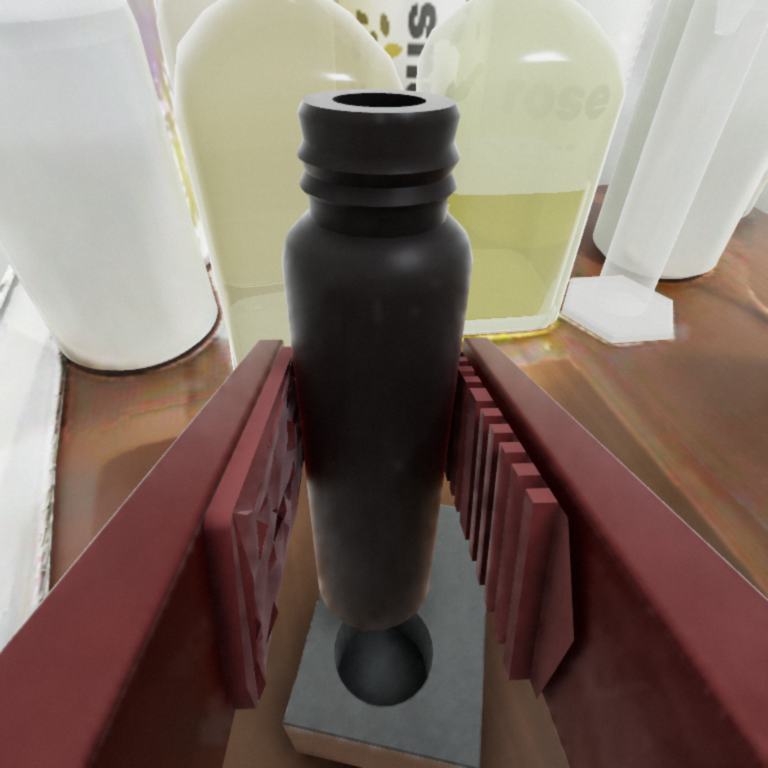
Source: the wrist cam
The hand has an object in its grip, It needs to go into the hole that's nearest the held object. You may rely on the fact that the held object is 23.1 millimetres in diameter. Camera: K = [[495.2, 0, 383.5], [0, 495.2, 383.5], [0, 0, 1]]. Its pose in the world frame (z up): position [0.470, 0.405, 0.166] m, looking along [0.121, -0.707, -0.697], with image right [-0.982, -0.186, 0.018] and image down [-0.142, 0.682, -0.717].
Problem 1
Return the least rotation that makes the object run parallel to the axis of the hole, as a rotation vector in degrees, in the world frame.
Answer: [-7, -1, 0]
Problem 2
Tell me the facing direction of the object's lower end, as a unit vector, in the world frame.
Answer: [-0.02, 0.11, -0.99]
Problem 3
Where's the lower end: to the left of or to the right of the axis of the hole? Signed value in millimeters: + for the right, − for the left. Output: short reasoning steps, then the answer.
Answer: Lower end at (374, 578), hole at (383, 648)
Gap along the axis ≈ 27.5 mm
Pushed straight in, it lands at (373, 627)
Its miss has a component of 10.5 px to the left
Scale that way ≈ 4.08 px/mm
Offset = 10.5 / 4.08 = 2.6 mm
So: -2.6
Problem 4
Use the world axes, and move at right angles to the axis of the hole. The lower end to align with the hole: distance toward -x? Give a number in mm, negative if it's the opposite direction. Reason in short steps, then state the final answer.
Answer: Move to the right ≈ 2.6 mm, along [-0.99, -0.16, 0.00]
Move away from the viewer ≈ -4.9 mm, along [0.16, -0.99, 0.00]
x: 2.6 × -0.99 + -4.9 × 0.16 = -3.4 mm
So: +3.4
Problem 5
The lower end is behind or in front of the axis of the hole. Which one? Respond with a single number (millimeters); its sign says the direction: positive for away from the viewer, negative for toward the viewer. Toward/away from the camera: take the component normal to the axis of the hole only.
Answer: +4.9
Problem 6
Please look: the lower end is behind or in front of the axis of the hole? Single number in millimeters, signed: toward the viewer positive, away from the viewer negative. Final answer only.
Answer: -4.9
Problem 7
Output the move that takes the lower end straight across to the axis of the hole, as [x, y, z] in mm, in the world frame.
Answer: [-3.3, 4.4, 0.0]
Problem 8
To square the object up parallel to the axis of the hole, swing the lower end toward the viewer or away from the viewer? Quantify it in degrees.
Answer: 7° away
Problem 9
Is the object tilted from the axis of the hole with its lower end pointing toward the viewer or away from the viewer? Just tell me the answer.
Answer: toward
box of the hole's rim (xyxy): [334, 599, 433, 706]
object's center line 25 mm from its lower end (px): (375, 501)
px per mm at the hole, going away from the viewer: 4.5
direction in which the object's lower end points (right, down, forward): [-0.02, 0.79, 0.61]
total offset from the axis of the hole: 5.5 mm
